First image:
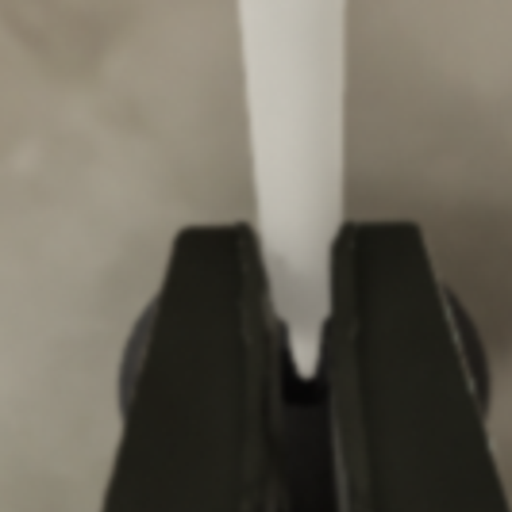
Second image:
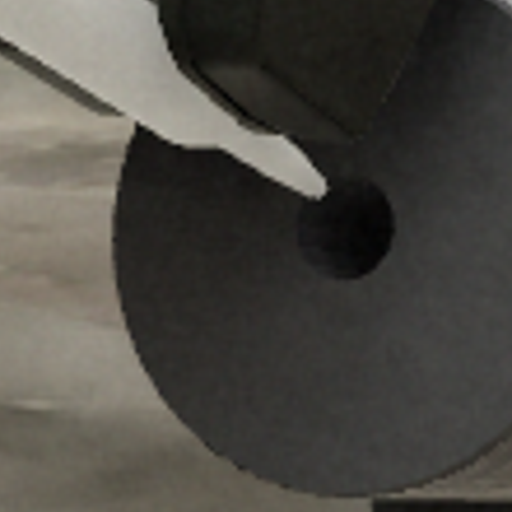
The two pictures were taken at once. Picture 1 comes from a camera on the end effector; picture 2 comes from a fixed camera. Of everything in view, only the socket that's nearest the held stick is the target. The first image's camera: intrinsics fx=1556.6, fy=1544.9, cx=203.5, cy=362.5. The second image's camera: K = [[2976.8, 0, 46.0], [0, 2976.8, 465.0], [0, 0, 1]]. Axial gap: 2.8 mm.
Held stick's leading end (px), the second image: (319, 188)
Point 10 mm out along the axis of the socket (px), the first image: (301, 297)
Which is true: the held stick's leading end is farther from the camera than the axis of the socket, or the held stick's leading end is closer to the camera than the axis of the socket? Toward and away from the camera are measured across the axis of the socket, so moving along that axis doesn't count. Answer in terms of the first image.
Closer
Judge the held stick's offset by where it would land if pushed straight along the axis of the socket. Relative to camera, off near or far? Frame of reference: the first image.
Near
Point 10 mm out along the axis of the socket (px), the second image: (256, 210)
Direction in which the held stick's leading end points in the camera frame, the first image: [0.08, 0.38, 0.92]
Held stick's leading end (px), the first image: (306, 374)
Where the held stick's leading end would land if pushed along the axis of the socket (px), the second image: (343, 194)
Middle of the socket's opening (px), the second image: (344, 227)
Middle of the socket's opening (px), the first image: (303, 375)
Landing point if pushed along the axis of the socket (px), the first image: (307, 394)
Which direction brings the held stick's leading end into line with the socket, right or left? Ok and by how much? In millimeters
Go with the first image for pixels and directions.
Left, 0.3 mm
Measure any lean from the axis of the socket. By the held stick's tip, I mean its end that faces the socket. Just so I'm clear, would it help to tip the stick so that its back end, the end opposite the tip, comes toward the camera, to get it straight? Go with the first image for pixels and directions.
No
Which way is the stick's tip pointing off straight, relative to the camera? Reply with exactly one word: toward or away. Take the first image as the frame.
away
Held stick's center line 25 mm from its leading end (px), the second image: (88, 35)
